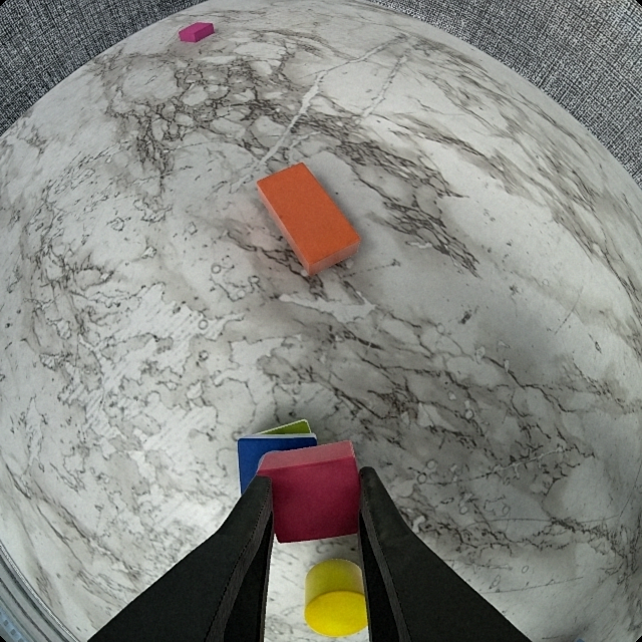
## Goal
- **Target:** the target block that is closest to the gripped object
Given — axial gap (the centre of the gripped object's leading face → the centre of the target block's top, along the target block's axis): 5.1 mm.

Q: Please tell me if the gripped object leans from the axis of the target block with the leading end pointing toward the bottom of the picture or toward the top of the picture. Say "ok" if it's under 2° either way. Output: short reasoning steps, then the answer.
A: Leading end at x=315, y=483
10 mm back along its center line: x=314, y=497
If it were straight, that would be at x=315, y=490
The difference has a component of 6.5 px toward the bottom of the picture
At about 2.81 px/mm, that's 6.5 / 2.81 = 2.3 mm
Its rear end leans asin(2.3 / 10) = 13° that way, so its leading end points toward the top of the picture
Final answer: Up
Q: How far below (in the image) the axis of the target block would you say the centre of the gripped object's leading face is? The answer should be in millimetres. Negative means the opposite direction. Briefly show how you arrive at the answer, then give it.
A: Leading end at x=315, y=483, target block at x=278, y=476
Gap along the axis ≈ 5.1 mm
Pushed straight on, it lands at x=315, y=479
Its miss has a component of 2.6 px toward the bottom of the picture
Scale that way ≈ 2.52 px/mm
Offset = 2.6 / 2.52 = 1.0 mm
Final answer: 1.0
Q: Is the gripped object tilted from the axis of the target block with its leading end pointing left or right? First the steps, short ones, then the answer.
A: Leading end at x=315, y=483
10 mm back along its center line: x=314, y=497
If it were straight, that would be at x=315, y=490
The difference has a component of 1.3 px left
At about 3.1 px/mm, that's 1.3 / 3.1 = 0.4 mm
Its rear end leans asin(0.4 / 10) = 2° that way, so its leading end points right
Final answer: Right
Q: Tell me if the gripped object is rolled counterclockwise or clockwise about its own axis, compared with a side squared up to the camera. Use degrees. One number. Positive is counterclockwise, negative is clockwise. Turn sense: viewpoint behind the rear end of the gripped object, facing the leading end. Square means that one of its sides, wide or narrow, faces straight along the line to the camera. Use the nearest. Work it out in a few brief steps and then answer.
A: Across its leading end, its midline runs from x=273, y=488 to x=357, y=475
Square to the camera, that would run from x=272, y=479 to x=358, y=484
So it's rolled about 14° counterclockwise
Final answer: 14
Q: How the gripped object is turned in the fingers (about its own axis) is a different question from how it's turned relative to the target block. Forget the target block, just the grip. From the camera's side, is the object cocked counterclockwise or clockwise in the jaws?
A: counterclockwise
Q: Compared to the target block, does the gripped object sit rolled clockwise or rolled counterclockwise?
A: Counterclockwise
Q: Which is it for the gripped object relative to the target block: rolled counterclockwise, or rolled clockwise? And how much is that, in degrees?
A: Counterclockwise, 8°
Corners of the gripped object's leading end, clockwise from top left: x=264, y=452, x=350, y=438, x=363, y=508, x=283, y=520
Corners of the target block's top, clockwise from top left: x=236, y=438, x=317, y=436, x=321, y=511, x=241, y=512
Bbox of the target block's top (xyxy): [236, 436, 321, 512]
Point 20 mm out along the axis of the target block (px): x=272, y=491
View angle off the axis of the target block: 15°
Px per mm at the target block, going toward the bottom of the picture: 2.5
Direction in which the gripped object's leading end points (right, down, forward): [0.01, 0.02, 1.00]
